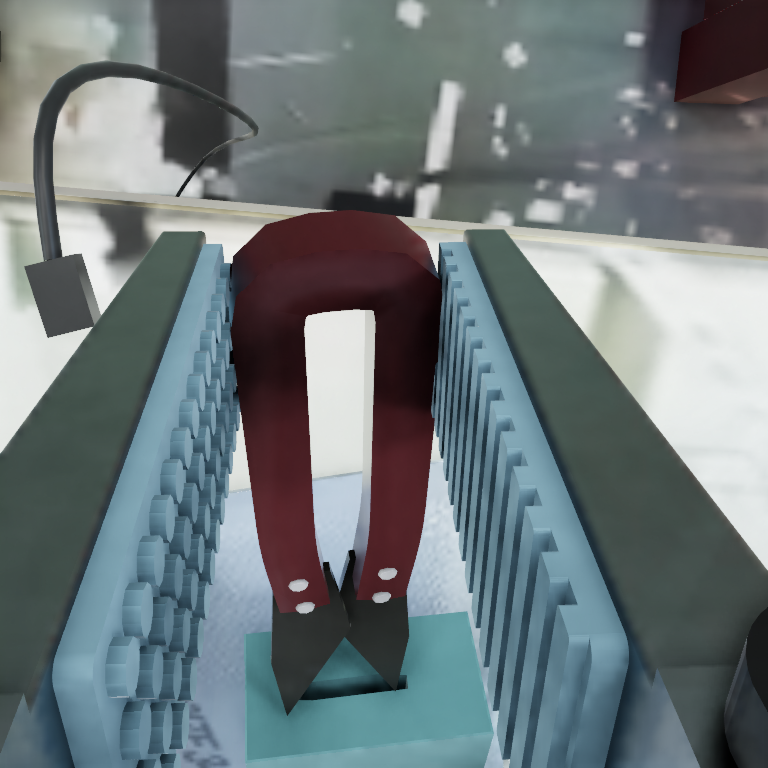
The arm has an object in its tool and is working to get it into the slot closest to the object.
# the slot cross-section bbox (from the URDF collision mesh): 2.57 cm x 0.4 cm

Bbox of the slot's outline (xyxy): [281, 674, 407, 700]
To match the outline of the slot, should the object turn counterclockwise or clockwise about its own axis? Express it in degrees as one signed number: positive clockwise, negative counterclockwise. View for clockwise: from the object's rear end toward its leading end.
+7
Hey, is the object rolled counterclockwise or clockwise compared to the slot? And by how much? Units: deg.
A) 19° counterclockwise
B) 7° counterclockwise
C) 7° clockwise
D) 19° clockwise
B
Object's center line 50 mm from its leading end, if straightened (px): (337, 561)
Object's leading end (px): (341, 699)
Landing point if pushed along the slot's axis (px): (341, 700)
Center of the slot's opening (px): (344, 687)
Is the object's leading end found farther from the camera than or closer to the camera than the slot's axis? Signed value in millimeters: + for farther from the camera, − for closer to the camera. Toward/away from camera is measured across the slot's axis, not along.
-2.7
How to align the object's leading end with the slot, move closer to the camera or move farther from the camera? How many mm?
Farther, 2.7 mm
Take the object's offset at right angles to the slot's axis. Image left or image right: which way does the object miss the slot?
Image left
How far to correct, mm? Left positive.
-0.7 mm
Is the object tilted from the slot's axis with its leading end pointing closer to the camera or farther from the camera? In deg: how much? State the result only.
0°
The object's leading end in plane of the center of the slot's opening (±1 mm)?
Yes
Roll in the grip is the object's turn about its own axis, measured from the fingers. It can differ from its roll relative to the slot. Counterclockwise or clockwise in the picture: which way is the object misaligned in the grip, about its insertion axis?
counterclockwise
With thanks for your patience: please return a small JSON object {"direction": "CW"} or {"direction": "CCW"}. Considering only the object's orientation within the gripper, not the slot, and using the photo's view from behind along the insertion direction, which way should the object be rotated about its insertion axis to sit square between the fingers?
{"direction": "CW"}
